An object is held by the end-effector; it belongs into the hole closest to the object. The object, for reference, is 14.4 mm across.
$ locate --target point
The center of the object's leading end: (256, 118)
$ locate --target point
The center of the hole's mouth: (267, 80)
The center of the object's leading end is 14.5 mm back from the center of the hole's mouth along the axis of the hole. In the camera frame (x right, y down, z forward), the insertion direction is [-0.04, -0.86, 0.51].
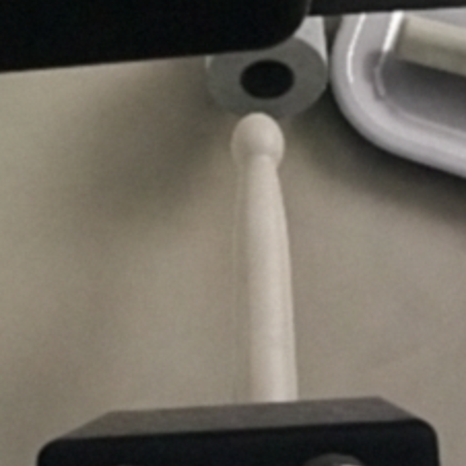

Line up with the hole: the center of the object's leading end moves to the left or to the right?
right
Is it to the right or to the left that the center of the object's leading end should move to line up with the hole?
right
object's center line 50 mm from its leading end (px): (261, 274)
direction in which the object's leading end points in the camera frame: [-0.03, -0.86, 0.50]
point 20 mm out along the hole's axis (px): (270, 132)
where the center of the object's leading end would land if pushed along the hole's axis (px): (255, 81)
